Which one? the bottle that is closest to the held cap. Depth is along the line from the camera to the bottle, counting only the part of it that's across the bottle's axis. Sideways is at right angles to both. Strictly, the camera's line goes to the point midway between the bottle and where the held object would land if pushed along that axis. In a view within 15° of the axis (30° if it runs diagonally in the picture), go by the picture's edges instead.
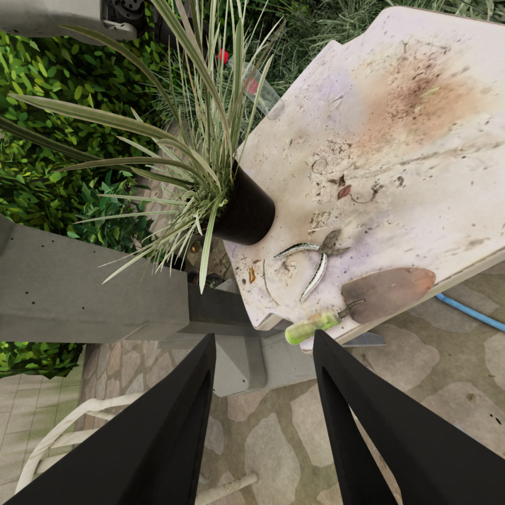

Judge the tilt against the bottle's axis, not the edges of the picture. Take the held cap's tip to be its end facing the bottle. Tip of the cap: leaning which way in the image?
Right

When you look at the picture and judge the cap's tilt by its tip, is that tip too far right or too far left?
The tip is too far right.

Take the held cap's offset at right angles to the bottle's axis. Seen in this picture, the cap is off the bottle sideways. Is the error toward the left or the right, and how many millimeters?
Toward the left, 12 mm

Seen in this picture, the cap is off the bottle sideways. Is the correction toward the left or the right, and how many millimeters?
Toward the right, 12 mm

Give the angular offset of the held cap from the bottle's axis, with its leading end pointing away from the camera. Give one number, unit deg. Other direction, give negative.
0

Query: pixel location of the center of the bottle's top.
(231, 59)

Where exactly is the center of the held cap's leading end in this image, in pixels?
(225, 60)

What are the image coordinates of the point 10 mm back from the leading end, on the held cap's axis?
(221, 57)

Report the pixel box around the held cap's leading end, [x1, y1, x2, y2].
[222, 52, 228, 67]

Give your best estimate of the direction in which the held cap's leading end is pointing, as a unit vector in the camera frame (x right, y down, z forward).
[0.80, 0.14, 0.58]

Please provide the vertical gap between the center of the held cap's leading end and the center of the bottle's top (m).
0.010

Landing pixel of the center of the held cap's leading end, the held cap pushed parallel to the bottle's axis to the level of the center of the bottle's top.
(228, 63)

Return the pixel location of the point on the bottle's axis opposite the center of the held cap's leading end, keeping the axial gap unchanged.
(228, 55)
